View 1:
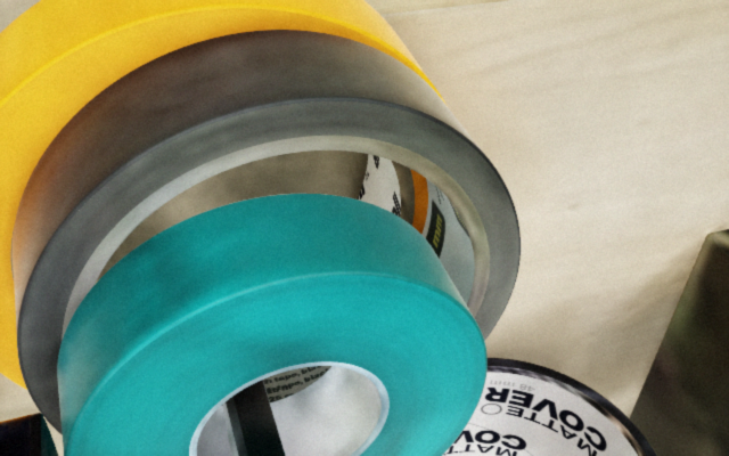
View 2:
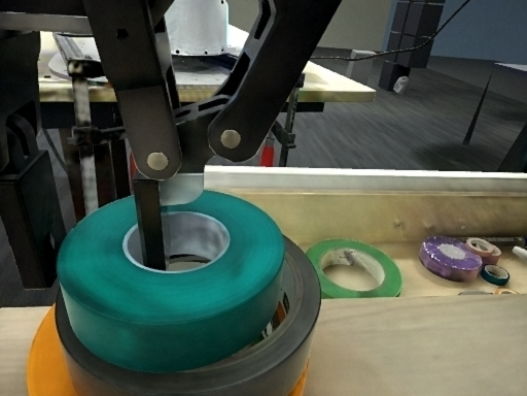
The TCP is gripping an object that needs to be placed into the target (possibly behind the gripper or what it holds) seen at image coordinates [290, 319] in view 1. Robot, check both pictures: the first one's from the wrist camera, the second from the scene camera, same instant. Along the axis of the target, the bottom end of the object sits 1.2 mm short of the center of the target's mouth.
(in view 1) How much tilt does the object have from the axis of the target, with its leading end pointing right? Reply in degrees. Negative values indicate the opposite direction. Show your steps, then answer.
Leading end at [264, 348]
10 mm back along its center line: [278, 389]
If it were straight, that would be at [278, 388]
The difference has a component of 0.6 px left
At about 5.69 px/mm, that's 0.6 / 5.69 = 0.1 mm
Its rear end leans asin(0.1 / 10) = 1° that way, so its leading end points right
Answer: +1
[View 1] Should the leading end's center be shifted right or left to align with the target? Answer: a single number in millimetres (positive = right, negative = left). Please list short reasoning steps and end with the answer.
Leading end at [264, 348], target at [290, 319]
Gap along the axis ≈ 1.2 mm
Pushed straight in, it lands at [263, 343]
Its miss has a component of 33.6 px left
Scale that way ≈ 5.41 px/mm
Offset = 33.6 / 5.41 = 6.2 mm
Answer: +6.2
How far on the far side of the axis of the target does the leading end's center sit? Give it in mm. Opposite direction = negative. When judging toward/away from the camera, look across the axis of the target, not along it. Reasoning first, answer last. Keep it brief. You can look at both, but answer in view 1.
View 1: leading end at [264, 348], target at [290, 319]
View 2: leading end at [180, 282], target at [195, 275]
Let g be the gap along the axis, d the offset away from view 1's camera, and s the offset to the right in view 1
s ≈ -6.2 mm
In view 1 it looks 3.1 mm out along the axis: 0.75 g + 0.66 d + 0.02 s = 3.1
In view 2 it looks -2.1 mm out along the axis: 0.75 g - 0.65 d + 0.12 s = -2.1
Solving: g = 1.2 mm, d = 3.5 mm
Answer: +3.5
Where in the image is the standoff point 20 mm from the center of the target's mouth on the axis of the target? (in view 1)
[322, 403]
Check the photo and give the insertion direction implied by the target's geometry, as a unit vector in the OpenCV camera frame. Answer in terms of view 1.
[-0.34, -0.62, 0.71]
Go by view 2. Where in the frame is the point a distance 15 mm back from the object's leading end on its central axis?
[178, 249]
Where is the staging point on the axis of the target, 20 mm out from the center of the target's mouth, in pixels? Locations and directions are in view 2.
[195, 232]
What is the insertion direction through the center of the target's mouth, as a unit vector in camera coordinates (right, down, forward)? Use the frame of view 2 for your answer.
[-0.08, 0.87, 0.48]
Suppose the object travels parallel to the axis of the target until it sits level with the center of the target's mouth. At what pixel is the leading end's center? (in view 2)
[180, 285]
